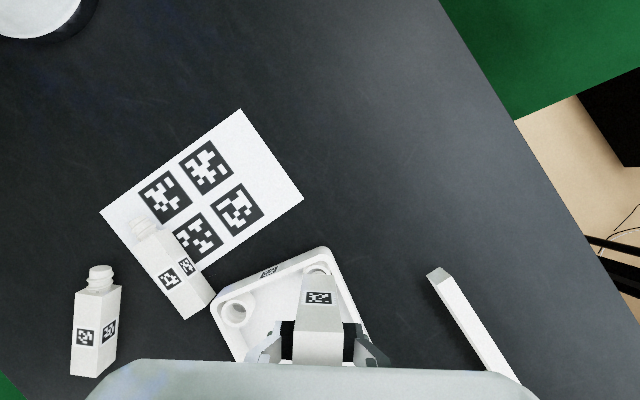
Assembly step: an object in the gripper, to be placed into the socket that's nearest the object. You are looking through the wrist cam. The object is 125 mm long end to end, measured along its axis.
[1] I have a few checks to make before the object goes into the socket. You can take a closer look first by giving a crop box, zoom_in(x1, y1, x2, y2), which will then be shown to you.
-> zoom_in(260, 240, 360, 340)
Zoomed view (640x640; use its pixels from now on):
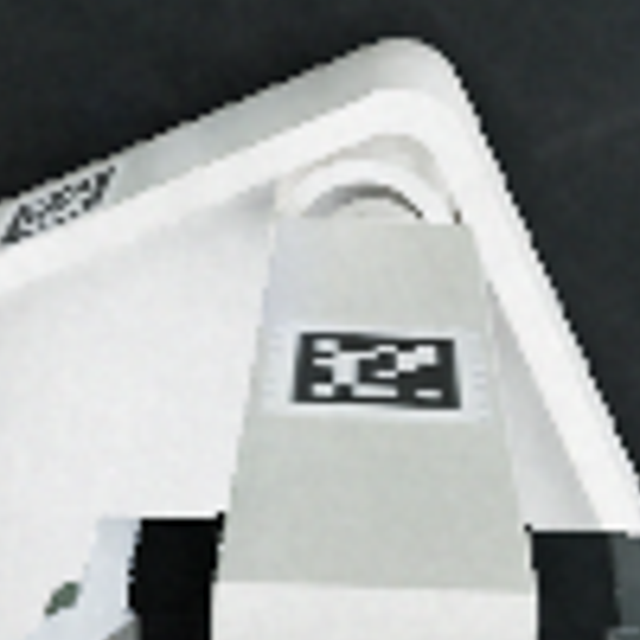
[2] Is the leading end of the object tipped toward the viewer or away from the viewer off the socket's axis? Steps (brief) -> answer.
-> If it were straight, the object would be seen about 23° from end-on
It's seen about 20° from end-on
Its tail end leans 23 - 20 = 3° toward the viewer, so its leading end points away from the viewer
Final answer: Away
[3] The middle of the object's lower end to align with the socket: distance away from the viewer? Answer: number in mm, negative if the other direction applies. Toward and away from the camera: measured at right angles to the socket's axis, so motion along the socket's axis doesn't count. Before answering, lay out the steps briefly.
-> Leading end at [372, 255], socket at [362, 249]
Gap along the axis ≈ 10.4 mm
Pushed straight in, it lands at [372, 231]
Its miss has a component of 18.5 px toward the viewer
Scale that way ≈ 5.56 px/mm
Offset = 18.5 / 5.56 = 3.3 mm
Final answer: 3.3
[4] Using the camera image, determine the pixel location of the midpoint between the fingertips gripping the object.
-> [371, 576]
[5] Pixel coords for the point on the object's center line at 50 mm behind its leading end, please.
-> [371, 387]
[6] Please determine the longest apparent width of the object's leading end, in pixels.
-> 121 px
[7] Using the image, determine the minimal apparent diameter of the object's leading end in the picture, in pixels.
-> 117 px
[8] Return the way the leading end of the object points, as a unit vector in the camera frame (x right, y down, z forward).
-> [0.00, -0.06, 1.00]
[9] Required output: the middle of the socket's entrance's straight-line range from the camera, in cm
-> 30.7 cm
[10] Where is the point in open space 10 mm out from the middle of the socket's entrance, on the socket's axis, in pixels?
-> [361, 273]
